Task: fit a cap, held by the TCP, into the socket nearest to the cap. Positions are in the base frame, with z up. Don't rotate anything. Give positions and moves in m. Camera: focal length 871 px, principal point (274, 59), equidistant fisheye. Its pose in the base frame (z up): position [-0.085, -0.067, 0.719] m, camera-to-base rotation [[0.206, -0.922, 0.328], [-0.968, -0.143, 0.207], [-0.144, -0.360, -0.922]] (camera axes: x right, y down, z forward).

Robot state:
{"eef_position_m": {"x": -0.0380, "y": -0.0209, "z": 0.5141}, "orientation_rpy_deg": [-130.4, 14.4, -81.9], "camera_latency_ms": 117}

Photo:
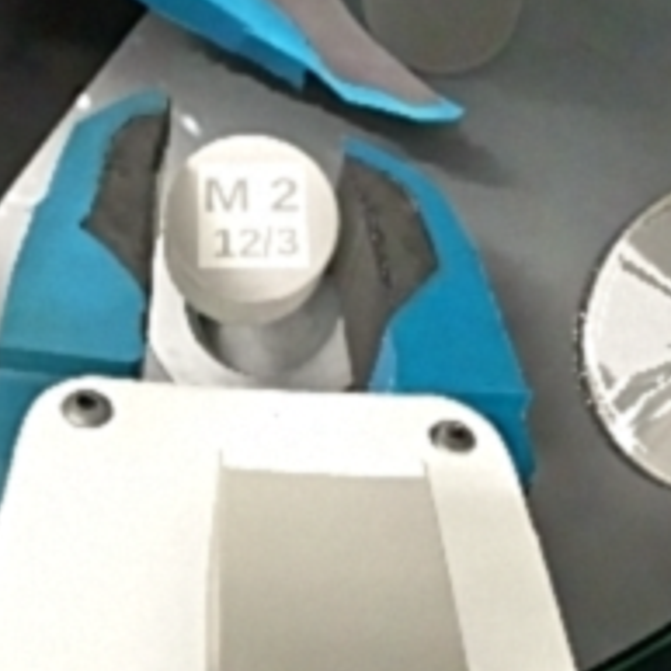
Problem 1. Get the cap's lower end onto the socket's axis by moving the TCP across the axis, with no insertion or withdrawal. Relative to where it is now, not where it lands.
{"x": -0.0106, "y": -0.0036, "z": 0.0000}
